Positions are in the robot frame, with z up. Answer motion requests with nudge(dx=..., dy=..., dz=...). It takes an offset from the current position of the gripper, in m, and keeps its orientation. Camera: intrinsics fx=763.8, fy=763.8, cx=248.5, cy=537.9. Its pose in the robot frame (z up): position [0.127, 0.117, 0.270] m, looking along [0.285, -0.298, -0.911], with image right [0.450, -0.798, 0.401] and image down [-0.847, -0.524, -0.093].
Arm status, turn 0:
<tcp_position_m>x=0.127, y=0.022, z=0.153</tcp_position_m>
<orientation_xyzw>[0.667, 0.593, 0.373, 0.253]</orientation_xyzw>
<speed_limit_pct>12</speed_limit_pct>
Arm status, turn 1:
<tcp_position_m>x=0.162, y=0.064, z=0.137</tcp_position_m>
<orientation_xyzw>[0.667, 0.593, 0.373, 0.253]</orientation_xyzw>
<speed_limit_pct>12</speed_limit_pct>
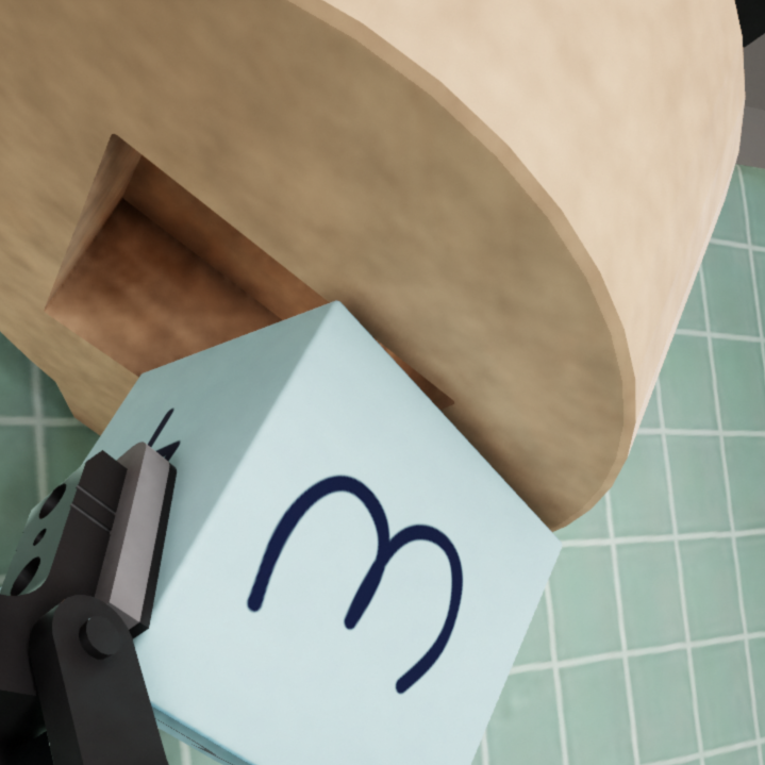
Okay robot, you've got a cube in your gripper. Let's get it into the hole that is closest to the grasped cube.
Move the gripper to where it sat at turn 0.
nudge(dx=-0.035, dy=-0.042, dz=0.016)

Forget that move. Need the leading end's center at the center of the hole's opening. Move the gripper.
nudge(dx=0.003, dy=0.032, dz=-0.001)

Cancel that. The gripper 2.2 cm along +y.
nudge(dx=0.000, dy=0.022, dz=0.000)
